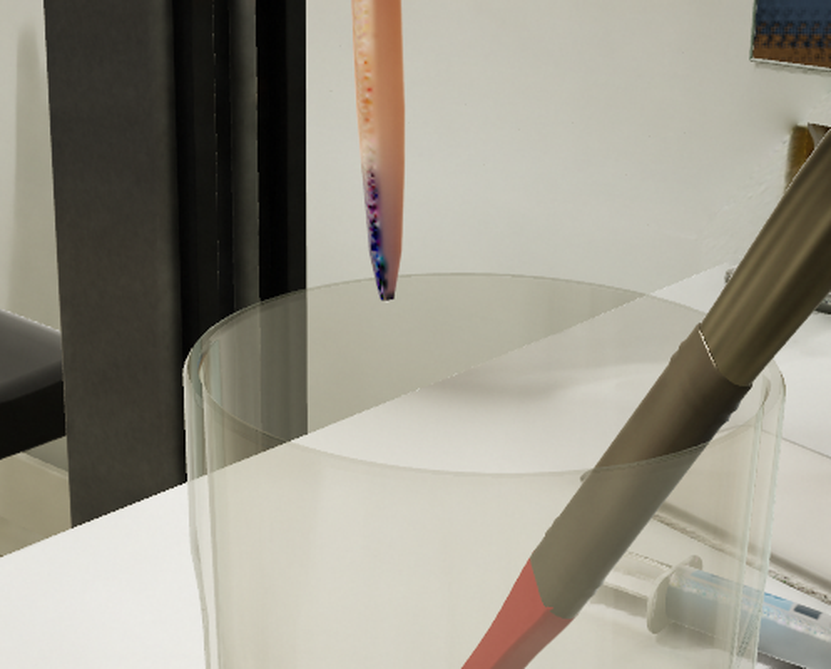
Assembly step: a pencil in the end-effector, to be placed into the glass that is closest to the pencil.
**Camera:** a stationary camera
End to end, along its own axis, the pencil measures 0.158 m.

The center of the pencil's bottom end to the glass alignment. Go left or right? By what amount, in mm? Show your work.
Lower end at [387, 301], glass at [480, 359]
Gap along the axis ≈ 0.3 mm
Pushed straight in, it lands at [386, 304]
Its miss has a component of 94.0 px left
Scale that way ≈ 6.82 px/mm
Offset = 94.0 / 6.82 = 13.8 mm
=> 13.8 mm right
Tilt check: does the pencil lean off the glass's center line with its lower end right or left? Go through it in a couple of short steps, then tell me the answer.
Lower end at [387, 301]
30 mm back along its center line: [380, 106]
If it were straight, that would be at [388, 109]
The difference has a component of 8.8 px left
At about 6.73 px/mm, that's 8.8 / 6.73 = 1.3 mm
Its tail end leans asin(1.3 / 30) = 2° that way, so its lower end points right
=> Right
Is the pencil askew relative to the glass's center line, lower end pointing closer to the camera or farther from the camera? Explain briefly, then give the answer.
If it were straight, the pencil would be seen about 72° from end-on
It's seen about 76° from end-on
Its tail end leans 76 - 72 = 4° farther from the camera, so its lower end points closer to the camera
=> Closer
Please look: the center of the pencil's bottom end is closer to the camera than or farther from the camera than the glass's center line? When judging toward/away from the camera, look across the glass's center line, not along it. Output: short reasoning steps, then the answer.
Lower end at [387, 301], glass at [480, 359]
Gap along the axis ≈ 0.3 mm
Pushed straight in, it lands at [386, 304]
Its miss has a component of 53.3 px farther from the camera
Scale that way ≈ 2.22 px/mm
Offset = 53.3 / 2.22 = 24.0 mm
=> Farther
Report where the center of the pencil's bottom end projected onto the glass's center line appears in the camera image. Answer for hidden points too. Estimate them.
[480, 356]
